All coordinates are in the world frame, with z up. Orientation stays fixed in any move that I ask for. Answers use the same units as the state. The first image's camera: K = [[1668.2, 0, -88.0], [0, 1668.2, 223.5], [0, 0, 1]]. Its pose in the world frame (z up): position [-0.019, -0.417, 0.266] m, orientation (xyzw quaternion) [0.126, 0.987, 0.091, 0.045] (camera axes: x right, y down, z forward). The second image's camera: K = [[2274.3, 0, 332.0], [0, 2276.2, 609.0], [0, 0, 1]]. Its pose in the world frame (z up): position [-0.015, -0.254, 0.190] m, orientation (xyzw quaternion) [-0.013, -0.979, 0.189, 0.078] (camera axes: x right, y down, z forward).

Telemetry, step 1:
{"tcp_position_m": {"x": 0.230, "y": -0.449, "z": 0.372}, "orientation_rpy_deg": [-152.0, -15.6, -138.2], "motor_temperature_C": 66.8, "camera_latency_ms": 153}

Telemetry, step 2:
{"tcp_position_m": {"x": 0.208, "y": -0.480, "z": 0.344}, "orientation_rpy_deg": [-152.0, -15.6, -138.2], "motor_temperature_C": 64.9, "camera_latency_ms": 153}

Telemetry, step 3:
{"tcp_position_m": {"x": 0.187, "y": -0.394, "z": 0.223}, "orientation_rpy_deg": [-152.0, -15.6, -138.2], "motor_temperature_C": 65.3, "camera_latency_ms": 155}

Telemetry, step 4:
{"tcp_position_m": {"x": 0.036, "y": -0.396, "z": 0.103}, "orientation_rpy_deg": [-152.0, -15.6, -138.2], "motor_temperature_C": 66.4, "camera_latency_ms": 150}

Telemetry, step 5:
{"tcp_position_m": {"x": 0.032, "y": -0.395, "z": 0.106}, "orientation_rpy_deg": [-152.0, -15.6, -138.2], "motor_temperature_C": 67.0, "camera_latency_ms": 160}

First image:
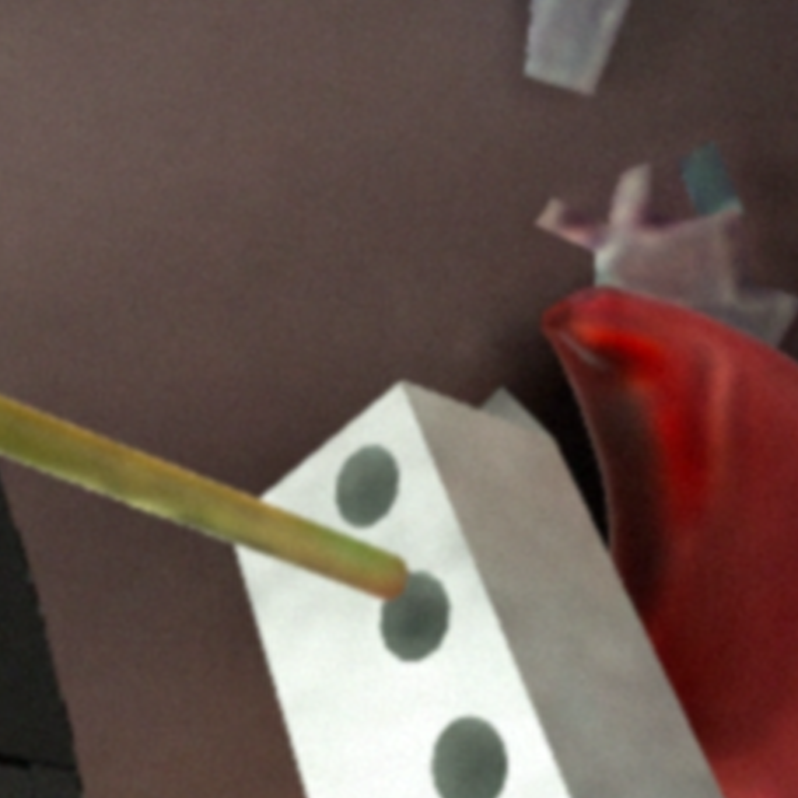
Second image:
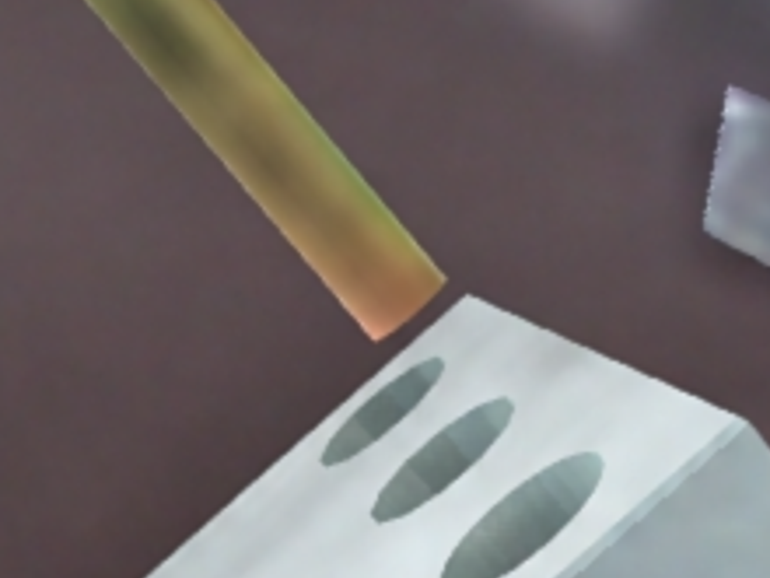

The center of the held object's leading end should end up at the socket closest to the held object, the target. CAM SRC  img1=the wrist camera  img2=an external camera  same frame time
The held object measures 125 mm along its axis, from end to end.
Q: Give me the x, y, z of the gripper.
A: {"x": 0.032, "y": -0.395, "z": 0.106}
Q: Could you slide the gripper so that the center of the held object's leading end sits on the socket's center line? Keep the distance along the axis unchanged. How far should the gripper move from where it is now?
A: {"x": 0.003, "y": 0.003, "z": -0.001}
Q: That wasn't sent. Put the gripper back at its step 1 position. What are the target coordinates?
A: {"x": 0.230, "y": -0.449, "z": 0.372}
